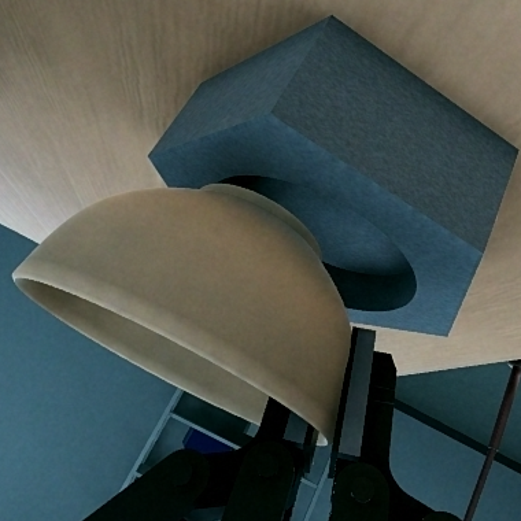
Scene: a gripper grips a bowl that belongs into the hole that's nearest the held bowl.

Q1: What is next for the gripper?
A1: Tilt the bowl's tail end 3 degrees to the far side, pivoting on its leading end. Shift the bowl 18.9 mm right and 6.7 mm to the far side. Then push it straight in.
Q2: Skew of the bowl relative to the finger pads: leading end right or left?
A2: Right
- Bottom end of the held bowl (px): (257, 233)
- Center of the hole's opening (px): (307, 254)
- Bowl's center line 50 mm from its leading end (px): (182, 362)
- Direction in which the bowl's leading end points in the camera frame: [0.41, -0.82, 0.38]
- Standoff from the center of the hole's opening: 5.2 mm
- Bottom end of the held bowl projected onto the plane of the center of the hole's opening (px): (264, 221)
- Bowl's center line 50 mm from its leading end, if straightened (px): (183, 364)
